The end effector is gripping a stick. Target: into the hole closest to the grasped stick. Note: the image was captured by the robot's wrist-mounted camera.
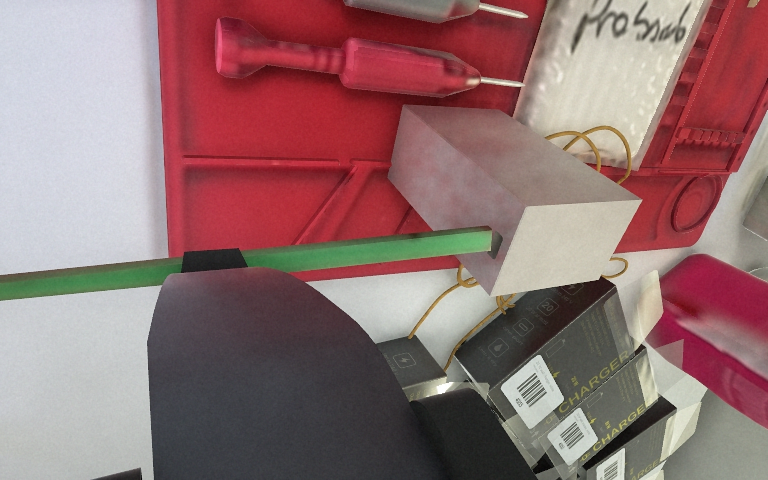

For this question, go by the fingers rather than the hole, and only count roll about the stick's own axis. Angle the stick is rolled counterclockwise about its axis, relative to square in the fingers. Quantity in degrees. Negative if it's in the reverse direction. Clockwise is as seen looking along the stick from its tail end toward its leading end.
6
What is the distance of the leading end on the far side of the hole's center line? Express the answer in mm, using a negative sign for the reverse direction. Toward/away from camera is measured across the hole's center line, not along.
-5
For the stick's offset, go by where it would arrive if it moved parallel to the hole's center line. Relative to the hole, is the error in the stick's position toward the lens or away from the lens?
Toward the lens
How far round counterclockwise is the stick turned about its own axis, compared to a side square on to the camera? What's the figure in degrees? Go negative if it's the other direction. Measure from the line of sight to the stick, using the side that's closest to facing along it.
-33
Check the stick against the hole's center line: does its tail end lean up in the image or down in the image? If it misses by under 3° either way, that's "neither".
neither
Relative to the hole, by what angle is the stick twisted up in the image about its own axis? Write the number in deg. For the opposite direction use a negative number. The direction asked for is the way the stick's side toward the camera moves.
5
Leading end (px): (491, 239)
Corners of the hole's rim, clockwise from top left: (495, 230), (503, 237), (494, 261), (487, 253)
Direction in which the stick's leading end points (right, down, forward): [0.90, -0.08, 0.43]
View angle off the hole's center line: 51°
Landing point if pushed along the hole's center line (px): (507, 238)
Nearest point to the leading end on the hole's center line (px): (480, 247)
